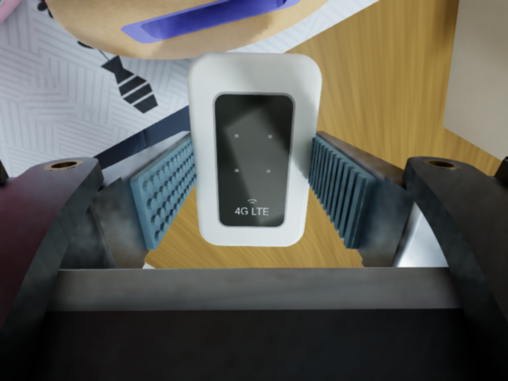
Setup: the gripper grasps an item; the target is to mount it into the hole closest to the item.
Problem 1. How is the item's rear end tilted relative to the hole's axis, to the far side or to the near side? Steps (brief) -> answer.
If it were straight, the item would be seen about 78° from end-on
It's seen about 79° from end-on
Its rear end leans 79 - 78 = 1° to the far side, so its leading end points to the near side
So: far side

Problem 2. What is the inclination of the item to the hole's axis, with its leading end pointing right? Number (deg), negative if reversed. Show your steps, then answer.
Leading end at (254, 54)
50 mm back along its center line: (252, 169)
If it were straight, that would be at (277, 167)
The difference has a component of 24.1 px left
At about 2.0 px/mm, that's 24.1 / 2.0 = 12.0 mm
Its rear end leans asin(12.0 / 50) = 14° that way, so its leading end points right
So: 14

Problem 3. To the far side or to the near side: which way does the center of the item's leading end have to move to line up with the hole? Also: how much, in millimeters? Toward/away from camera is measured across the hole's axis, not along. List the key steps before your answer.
Leading end at (254, 54), hole at (216, 14)
Gap along the axis ≈ 17.5 mm
Pushed straight in, it lands at (245, 5)
Its miss has a component of 1.7 px to the near side
Scale that way ≈ 1.13 px/mm
Offset = 1.7 / 1.13 = 1.5 mm
So: far side, 1.5 mm

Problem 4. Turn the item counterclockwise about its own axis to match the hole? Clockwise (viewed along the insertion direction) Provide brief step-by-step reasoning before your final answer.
Across its leading end, its midline runs from (201, 53) to (308, 56)
Matched to the hole, that would run from (200, 53) to (308, 56)
So it's rolled about 2° counterclockwise
So: no

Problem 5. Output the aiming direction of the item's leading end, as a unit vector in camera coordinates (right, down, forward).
[0.02, -0.93, -0.36]

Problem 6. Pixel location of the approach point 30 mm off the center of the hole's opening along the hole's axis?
(235, 93)
